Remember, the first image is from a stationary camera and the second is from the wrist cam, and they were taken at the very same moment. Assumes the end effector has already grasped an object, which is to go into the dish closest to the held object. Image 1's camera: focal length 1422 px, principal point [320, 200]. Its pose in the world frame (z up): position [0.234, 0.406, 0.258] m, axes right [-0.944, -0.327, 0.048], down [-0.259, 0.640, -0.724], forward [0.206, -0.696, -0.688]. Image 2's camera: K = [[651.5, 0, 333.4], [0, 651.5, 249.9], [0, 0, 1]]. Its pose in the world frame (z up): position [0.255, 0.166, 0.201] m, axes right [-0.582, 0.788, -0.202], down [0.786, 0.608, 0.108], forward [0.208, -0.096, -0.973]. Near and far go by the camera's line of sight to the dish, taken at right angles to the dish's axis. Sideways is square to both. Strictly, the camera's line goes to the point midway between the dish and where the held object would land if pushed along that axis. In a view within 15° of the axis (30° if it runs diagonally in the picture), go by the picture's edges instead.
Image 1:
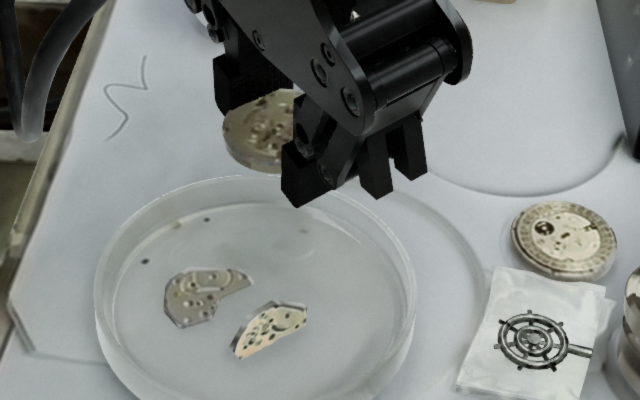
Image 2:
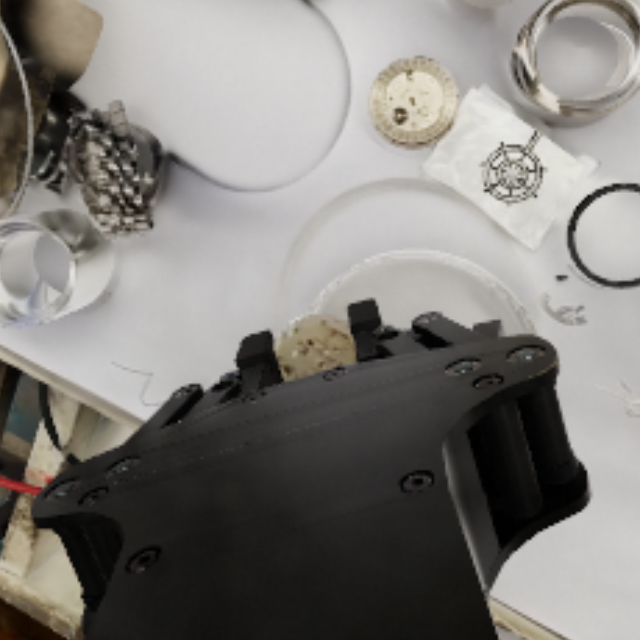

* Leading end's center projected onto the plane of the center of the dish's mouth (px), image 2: [339, 338]
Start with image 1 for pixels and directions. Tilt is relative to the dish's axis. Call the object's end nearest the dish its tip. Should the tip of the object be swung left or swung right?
It should be swung left.
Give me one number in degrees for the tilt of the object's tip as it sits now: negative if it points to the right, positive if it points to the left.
-3°
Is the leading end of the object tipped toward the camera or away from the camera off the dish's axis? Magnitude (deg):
Away, 3°
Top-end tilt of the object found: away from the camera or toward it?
The top end is tilted 3° toward the camera.
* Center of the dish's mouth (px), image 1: [256, 282]
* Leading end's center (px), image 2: [321, 361]
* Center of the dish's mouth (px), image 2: [414, 380]
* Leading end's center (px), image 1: [279, 134]
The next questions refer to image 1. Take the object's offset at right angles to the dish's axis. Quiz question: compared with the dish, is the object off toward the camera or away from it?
Away from it
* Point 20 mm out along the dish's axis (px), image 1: [258, 222]
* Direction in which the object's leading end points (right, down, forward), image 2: [0.18, -0.18, 0.97]
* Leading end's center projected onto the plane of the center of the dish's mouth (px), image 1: [276, 209]
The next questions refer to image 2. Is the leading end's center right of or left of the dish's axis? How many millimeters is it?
Left, 25.3 mm
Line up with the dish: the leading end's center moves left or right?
Right
